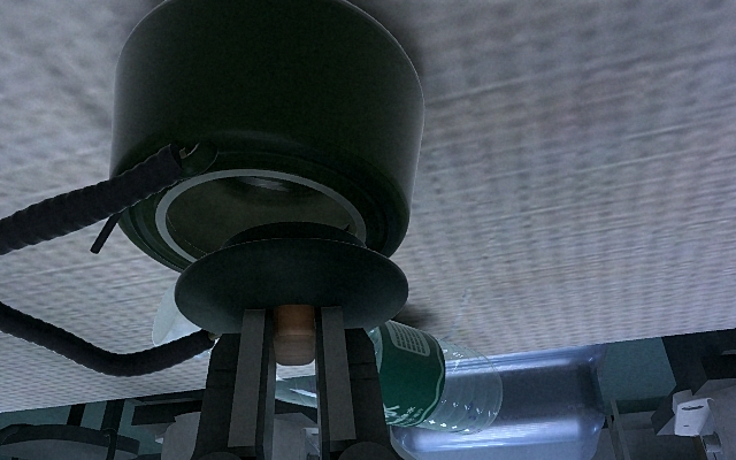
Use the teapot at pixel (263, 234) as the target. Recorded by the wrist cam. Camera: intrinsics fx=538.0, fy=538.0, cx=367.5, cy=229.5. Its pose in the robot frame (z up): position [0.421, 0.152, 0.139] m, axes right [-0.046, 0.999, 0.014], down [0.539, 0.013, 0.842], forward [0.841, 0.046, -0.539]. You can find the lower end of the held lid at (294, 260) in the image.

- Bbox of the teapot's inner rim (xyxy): [165, 176, 357, 278]
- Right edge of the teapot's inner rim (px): (356, 242)
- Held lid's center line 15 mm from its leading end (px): (294, 310)
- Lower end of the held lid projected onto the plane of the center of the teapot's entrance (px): (296, 235)

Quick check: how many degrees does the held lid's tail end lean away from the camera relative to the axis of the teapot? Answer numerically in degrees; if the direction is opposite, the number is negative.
1

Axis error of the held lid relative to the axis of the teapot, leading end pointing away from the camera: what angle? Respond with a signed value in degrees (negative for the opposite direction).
-1

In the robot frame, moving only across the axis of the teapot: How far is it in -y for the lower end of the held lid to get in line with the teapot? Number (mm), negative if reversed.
9

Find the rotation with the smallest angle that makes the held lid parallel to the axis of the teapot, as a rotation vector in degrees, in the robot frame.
[4, -1, 0]

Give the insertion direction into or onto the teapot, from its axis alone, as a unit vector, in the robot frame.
[0.00, 0.00, -1.00]

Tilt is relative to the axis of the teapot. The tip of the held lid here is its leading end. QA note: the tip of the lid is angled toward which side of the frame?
Left

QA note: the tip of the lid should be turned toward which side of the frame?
Right

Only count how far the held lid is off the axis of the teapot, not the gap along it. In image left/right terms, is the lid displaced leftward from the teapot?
No

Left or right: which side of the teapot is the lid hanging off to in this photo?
right

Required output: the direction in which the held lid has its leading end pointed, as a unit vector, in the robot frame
[-0.02, -0.06, -1.00]
